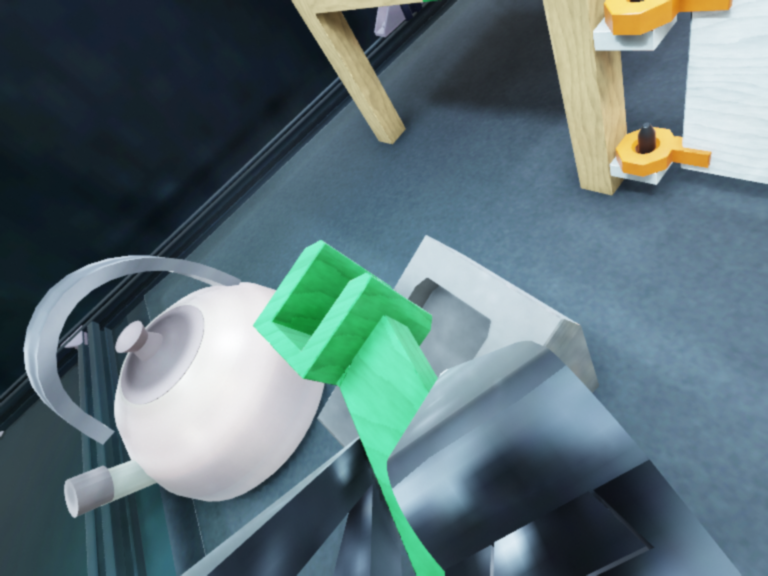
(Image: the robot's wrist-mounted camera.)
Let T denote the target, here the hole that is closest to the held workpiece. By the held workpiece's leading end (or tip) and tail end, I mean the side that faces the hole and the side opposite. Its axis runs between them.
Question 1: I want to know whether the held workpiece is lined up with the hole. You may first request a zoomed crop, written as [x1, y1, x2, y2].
[240, 170, 530, 460]
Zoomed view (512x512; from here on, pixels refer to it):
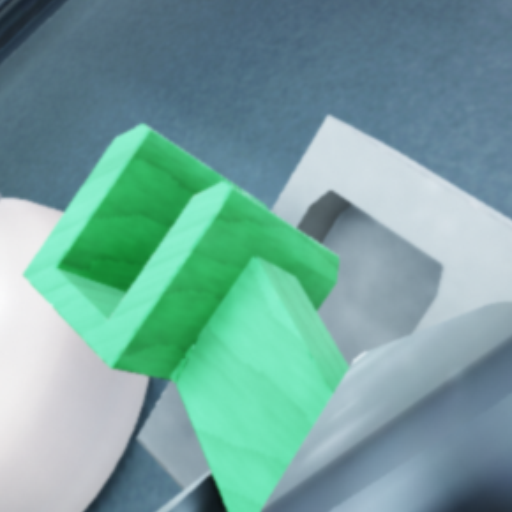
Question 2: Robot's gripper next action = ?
Swing the held workpiece's tail end 10° down in the image, pivoting on its leading end. Move the held workpiece 12.9 mm closer to the camera. Then push it straight in.
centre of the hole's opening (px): (333, 306)
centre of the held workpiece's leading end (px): (257, 296)
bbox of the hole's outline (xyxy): [231, 183, 452, 436]
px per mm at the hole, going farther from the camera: 5.1
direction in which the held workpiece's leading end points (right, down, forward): [0.48, 0.31, 0.82]
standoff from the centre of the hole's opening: 4.7 mm
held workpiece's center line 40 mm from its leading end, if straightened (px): (106, 287)
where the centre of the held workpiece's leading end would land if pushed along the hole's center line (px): (270, 296)
